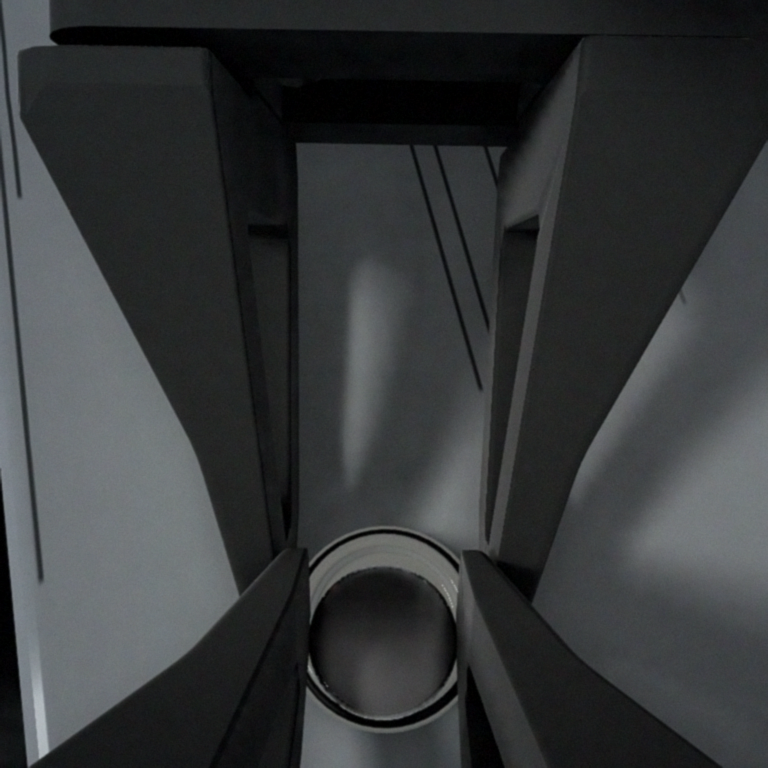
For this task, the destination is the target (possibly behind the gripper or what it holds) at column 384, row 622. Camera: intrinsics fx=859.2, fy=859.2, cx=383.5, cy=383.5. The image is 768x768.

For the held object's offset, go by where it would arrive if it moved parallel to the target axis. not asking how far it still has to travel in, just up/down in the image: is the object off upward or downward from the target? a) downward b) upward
a
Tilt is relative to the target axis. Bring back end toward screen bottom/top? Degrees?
Toward screen bottom, 5°
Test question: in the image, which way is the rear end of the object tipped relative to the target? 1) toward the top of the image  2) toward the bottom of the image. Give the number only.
1
